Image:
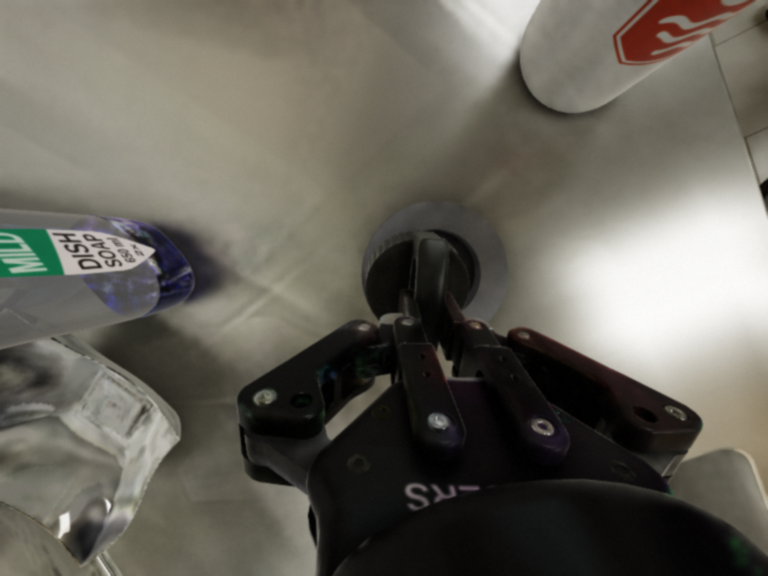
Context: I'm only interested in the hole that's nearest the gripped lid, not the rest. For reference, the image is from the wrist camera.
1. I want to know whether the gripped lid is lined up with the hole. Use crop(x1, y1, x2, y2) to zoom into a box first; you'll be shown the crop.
crop(330, 170, 540, 380)
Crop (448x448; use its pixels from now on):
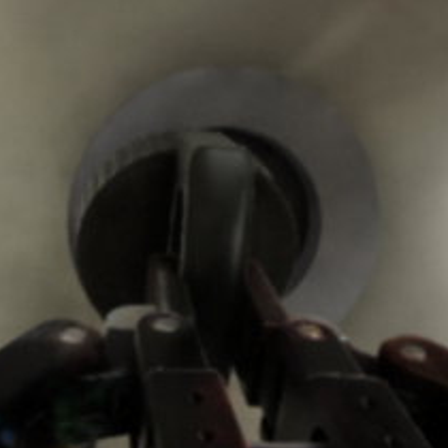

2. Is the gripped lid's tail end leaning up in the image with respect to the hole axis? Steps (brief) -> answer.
Leading end at (178, 230)
50 mm back along its center line: (200, 300)
If it were straight, that would be at (184, 253)
The difference has a component of 48.7 px down in the image
At about 3.77 px/mm, that's 48.7 / 3.77 = 12.9 mm
Its tail end leans asin(12.9 / 50) = 15° that way, so its leading end points up in the image
Answer: No

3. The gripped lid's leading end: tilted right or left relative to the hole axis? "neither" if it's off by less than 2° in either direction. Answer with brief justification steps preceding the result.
Leading end at (178, 230)
50 mm back along its center line: (200, 300)
If it were straight, that would be at (184, 253)
The difference has a component of 17.1 px right
At about 3.86 px/mm, that's 17.1 / 3.86 = 4.4 mm
Its tail end leans asin(4.4 / 50) = 5° that way, so its leading end points left
Answer: Left
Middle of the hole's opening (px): (221, 225)
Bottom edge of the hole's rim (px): (218, 321)
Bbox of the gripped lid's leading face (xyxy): [76, 127, 281, 320]
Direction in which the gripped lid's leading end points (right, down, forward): [-0.02, -0.40, 0.91]
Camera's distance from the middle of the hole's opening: 23.3 cm

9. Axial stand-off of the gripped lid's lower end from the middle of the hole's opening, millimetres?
Unclear from nearly end-on: roughly 2 to 26 mm. A look from the side would settle it.
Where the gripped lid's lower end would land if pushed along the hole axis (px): (177, 224)
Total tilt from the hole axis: 16°
